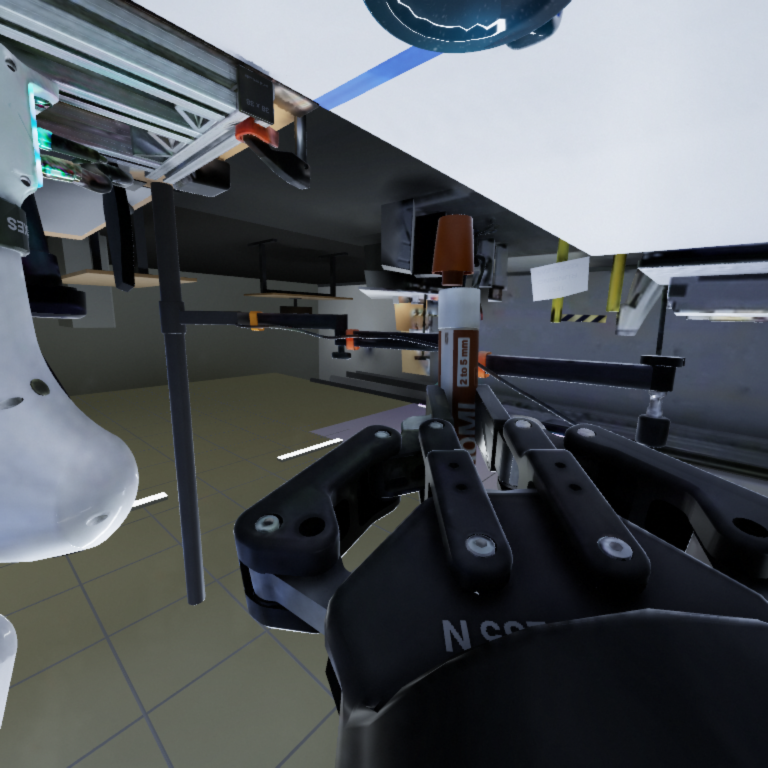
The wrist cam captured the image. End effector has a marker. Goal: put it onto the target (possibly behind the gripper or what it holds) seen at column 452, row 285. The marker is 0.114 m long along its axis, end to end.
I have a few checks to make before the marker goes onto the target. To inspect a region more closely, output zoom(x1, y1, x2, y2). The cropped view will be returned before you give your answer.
zoom(400, 260, 510, 370)
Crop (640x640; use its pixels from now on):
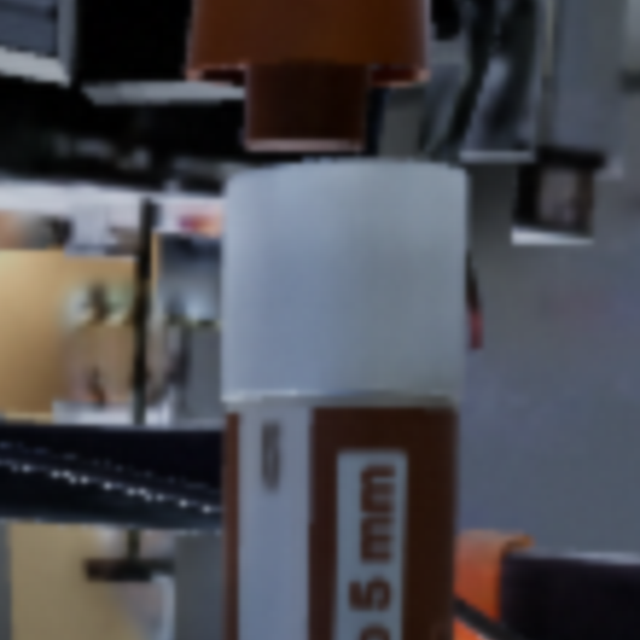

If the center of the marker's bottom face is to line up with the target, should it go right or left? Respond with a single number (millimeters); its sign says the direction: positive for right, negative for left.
-3

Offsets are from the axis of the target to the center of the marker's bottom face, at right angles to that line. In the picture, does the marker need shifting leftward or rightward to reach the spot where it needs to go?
It needs shifting leftward.

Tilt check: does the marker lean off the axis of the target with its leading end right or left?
Left

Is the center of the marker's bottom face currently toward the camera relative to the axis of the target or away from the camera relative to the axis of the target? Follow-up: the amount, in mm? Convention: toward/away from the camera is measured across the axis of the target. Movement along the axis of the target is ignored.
Hard to tell from this view: probably between 22 mm toward and 0 mm. I'd look again from closer, or from another side.

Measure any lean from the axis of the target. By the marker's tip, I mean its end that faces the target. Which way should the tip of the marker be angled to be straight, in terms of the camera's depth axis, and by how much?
Toward the camera, 5°

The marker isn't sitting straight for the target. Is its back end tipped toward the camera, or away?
Toward
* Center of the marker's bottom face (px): (344, 177)
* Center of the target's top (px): (303, 146)
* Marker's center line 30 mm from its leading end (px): (338, 579)
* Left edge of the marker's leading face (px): (224, 181)
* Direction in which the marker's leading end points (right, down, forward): [0.00, -1.00, -0.09]
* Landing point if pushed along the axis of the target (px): (346, 140)
